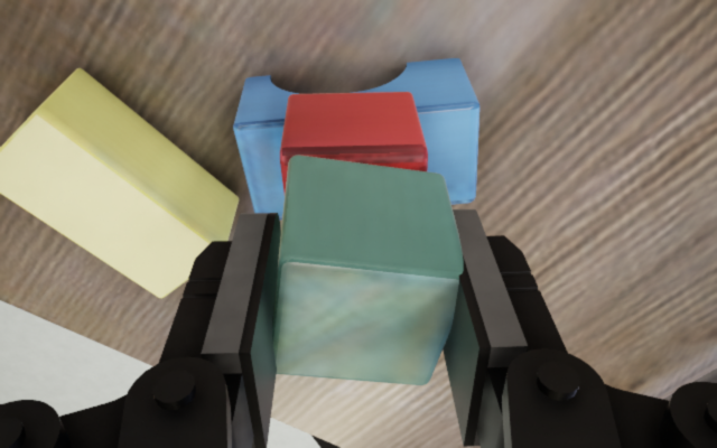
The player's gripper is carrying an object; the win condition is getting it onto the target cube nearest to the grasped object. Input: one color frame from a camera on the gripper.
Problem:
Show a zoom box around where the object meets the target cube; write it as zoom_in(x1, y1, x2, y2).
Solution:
zoom_in(180, 50, 470, 340)
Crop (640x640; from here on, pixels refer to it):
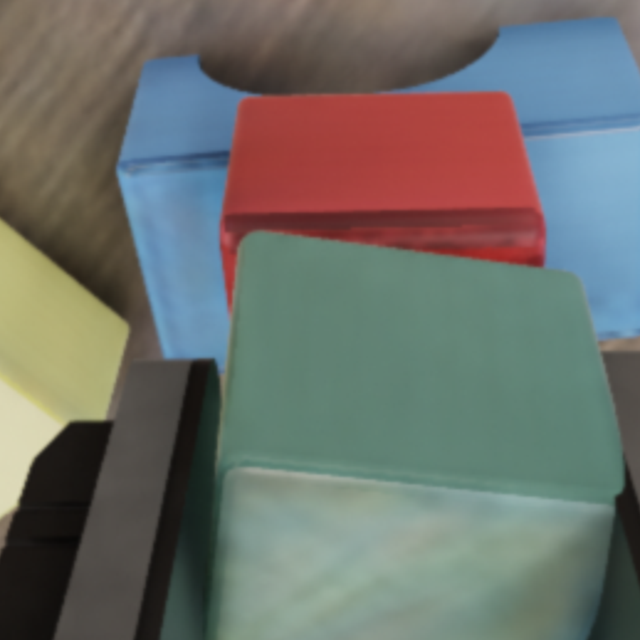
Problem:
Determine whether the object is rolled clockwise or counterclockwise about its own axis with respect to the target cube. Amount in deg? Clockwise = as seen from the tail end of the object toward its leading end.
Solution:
11° clockwise
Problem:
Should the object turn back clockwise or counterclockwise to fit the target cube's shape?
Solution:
counterclockwise
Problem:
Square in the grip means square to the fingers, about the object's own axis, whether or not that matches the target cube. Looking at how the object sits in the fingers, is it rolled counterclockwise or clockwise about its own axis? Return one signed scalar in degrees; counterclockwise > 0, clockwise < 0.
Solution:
-10
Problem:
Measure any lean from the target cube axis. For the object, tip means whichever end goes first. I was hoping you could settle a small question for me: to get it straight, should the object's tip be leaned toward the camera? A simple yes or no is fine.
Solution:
No
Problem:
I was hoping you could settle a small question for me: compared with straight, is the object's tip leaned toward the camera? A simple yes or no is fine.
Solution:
Yes
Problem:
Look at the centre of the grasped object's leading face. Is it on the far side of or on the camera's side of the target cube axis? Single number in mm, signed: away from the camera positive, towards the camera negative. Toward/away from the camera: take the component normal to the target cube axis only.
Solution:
0.3
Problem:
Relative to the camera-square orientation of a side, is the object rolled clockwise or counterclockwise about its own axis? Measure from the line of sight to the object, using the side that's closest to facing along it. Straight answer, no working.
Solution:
Clockwise
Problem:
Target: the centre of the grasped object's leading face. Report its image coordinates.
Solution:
[389, 375]
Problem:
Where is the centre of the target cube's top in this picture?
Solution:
[388, 364]
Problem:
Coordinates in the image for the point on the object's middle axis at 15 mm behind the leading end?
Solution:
[394, 488]
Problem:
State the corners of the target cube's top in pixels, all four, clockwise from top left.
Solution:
[217, 237], [554, 228], [537, 475], [244, 483]
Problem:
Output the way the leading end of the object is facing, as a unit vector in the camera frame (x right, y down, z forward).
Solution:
[-0.03, -0.64, 0.77]
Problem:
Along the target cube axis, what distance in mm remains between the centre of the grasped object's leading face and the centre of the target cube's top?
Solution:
1.3 mm
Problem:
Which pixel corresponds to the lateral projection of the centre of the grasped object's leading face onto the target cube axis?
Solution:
[388, 372]
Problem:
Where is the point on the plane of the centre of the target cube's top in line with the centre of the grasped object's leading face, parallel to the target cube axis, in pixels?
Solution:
[389, 367]
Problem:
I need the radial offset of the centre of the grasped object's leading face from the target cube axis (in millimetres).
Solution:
0.3
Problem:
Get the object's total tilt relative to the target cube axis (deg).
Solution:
4
